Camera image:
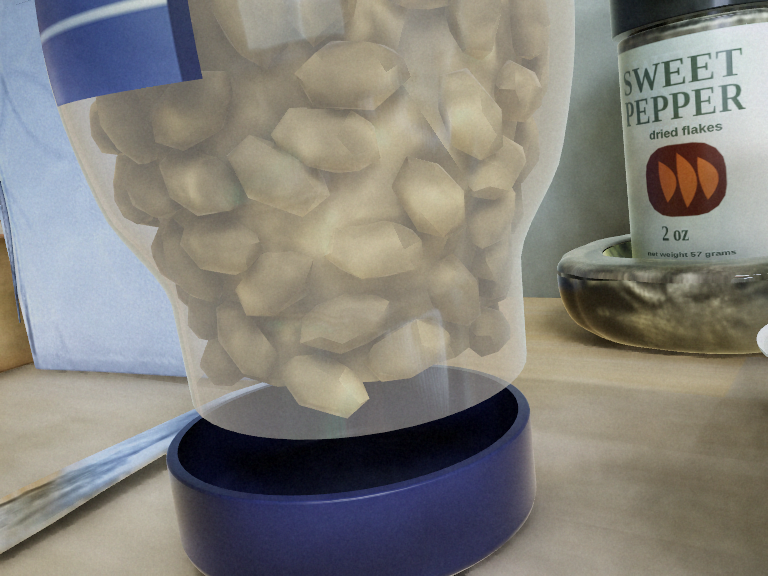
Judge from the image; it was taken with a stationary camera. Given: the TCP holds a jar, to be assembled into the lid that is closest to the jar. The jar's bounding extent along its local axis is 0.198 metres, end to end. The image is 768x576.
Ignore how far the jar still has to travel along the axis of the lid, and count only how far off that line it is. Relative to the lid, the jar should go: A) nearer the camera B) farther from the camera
A
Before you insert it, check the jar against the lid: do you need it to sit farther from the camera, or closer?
Closer
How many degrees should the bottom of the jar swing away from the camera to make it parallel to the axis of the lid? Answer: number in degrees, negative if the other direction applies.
-3
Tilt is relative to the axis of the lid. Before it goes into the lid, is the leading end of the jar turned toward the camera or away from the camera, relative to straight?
away
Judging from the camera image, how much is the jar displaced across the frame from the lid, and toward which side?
3.1 mm toward the right
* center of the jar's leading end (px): (359, 366)
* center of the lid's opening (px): (349, 416)
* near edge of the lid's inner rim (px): (356, 491)
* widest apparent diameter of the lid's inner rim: 343 px
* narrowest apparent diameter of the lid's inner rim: 121 px
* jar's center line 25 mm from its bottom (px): (341, 233)
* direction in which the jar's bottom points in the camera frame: [0.12, 0.97, 0.22]
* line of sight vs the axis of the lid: 70°
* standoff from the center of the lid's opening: 8.9 mm
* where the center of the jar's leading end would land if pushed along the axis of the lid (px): (365, 411)
